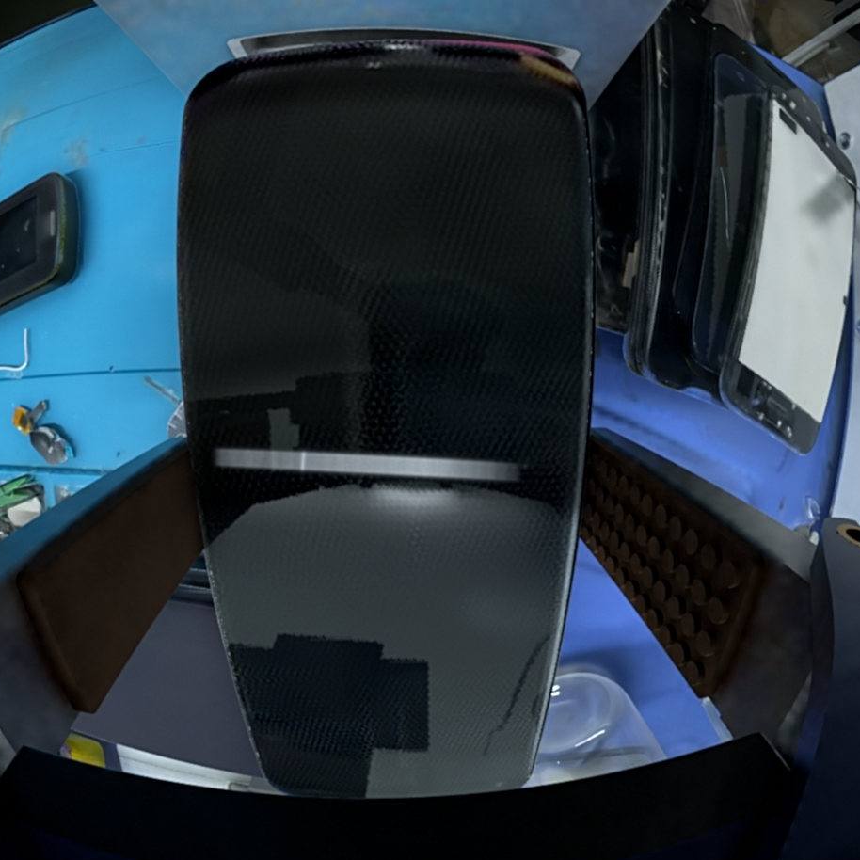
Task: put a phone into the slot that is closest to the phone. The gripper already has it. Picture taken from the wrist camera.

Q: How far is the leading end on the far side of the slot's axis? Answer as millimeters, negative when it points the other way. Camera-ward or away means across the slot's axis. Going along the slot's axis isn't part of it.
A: -17.6
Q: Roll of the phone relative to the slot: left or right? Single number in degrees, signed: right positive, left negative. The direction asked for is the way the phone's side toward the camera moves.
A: 0.9
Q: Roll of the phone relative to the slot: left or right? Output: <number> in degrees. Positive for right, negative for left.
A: 0.9
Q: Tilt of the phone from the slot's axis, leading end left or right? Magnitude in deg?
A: left, 4.4°
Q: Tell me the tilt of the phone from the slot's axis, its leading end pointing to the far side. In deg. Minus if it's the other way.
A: -3.4
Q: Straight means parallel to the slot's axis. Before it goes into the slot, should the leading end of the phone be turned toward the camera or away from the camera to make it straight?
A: away
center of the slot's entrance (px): x=401, y=42
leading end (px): x=384, y=49
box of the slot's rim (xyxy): [238, 39, 568, 72]
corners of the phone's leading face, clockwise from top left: x=218, y=57, x=553, y=47, x=541, y=69, x=233, y=78
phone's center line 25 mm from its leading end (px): x=384, y=158
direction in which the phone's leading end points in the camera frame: [-0.01, -0.96, -0.29]
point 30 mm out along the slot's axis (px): x=392, y=142
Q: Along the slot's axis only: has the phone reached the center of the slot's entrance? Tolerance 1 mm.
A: no
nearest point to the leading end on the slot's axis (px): x=396, y=95
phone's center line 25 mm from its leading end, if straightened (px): x=373, y=154
